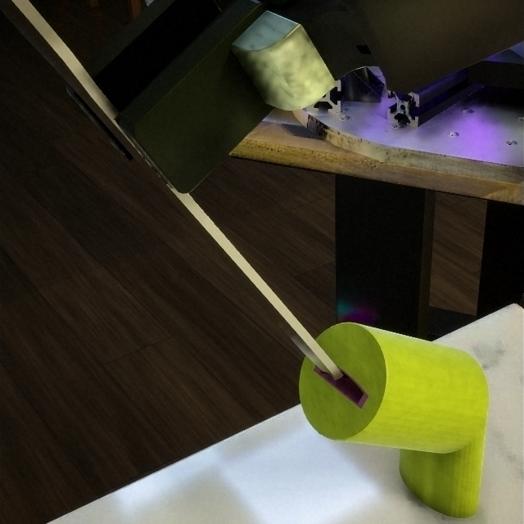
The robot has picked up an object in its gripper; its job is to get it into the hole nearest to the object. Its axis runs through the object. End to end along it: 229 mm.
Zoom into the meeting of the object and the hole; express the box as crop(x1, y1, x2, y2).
crop(120, 200, 440, 520)
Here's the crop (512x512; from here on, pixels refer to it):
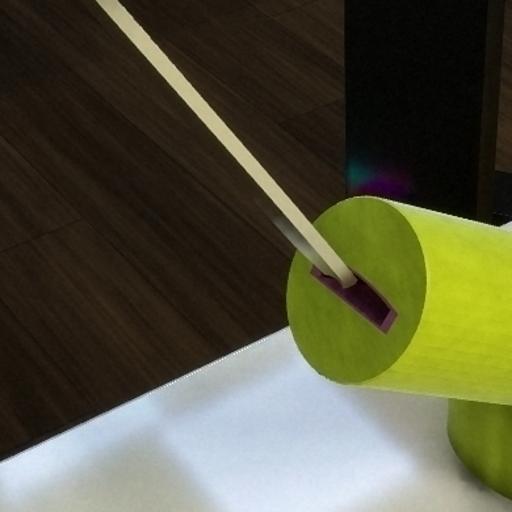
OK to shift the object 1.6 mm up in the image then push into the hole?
No. That move goes the wrong way. Swing the object's back end 23° down in the image and 11° away from the camera, pivoting on its leading end. Move the object 1.6 mm down in the image. Then push it straight in.
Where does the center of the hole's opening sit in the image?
(353, 289)
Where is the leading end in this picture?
(341, 277)
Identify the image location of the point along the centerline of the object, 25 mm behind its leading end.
(278, 205)
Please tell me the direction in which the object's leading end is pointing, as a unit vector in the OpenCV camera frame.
[0.46, 0.56, 0.69]
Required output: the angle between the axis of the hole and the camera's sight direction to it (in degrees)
42
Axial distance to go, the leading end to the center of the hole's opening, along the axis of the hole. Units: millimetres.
4.3 mm
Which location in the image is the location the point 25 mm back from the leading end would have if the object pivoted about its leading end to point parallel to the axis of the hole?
(240, 258)
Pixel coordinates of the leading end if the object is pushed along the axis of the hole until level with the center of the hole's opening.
(357, 280)
